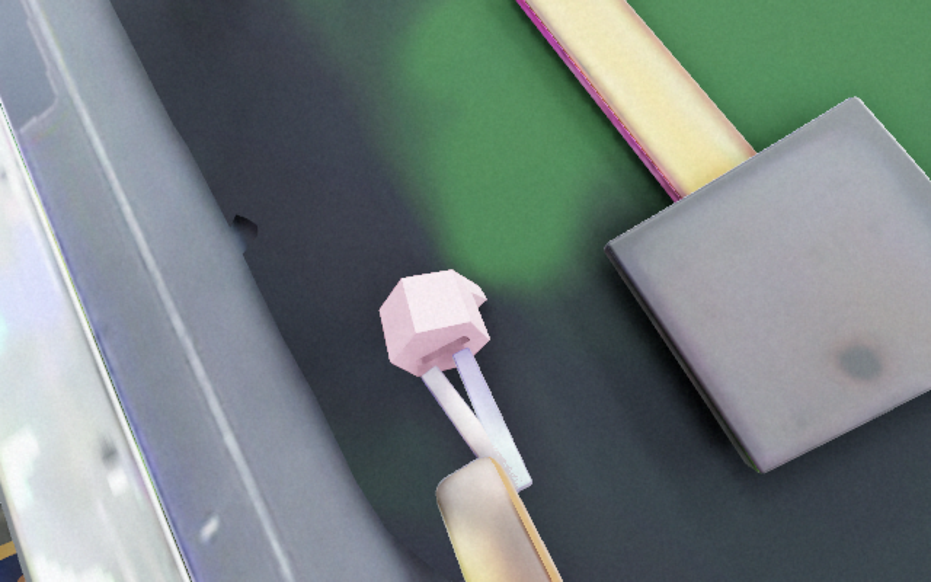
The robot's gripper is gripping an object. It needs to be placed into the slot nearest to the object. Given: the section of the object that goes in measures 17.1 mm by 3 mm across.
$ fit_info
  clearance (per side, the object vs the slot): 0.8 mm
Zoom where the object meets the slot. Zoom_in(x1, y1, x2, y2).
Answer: zoom_in(340, 222, 700, 582)
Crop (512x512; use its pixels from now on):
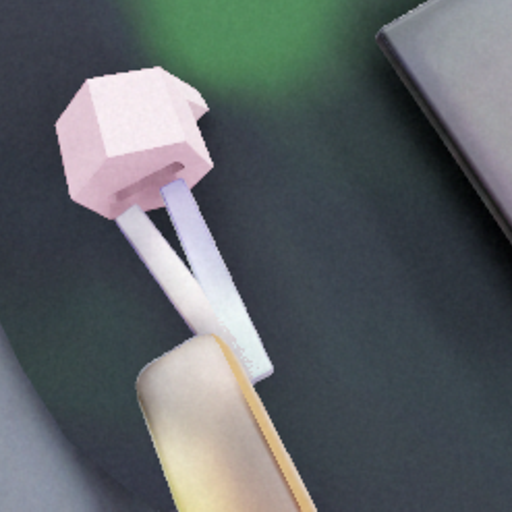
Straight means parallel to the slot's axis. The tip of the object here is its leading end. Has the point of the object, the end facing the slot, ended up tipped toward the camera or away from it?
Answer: Away from it
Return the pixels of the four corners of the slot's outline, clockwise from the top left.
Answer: (103, 198), (177, 160), (186, 167), (113, 204)
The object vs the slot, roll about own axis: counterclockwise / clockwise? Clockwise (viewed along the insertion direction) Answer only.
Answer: clockwise
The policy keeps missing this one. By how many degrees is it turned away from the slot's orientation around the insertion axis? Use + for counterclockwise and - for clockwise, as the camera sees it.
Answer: -11°
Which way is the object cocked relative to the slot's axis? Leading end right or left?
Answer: left
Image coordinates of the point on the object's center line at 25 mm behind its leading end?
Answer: (198, 297)
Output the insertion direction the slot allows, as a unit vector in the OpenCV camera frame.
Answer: [-0.30, -0.76, 0.58]
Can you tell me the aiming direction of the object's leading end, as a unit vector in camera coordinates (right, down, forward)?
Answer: [-0.40, -0.61, 0.68]
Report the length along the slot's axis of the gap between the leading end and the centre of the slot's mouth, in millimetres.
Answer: 3
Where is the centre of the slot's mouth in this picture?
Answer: (144, 183)
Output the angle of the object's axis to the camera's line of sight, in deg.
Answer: 55
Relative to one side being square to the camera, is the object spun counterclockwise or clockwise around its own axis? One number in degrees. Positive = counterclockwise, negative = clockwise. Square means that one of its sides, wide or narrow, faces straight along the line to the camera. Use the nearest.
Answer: 3
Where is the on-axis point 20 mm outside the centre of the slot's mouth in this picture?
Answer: (171, 270)
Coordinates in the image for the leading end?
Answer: (149, 196)
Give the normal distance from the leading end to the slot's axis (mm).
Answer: 0
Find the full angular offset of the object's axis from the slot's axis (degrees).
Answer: 12
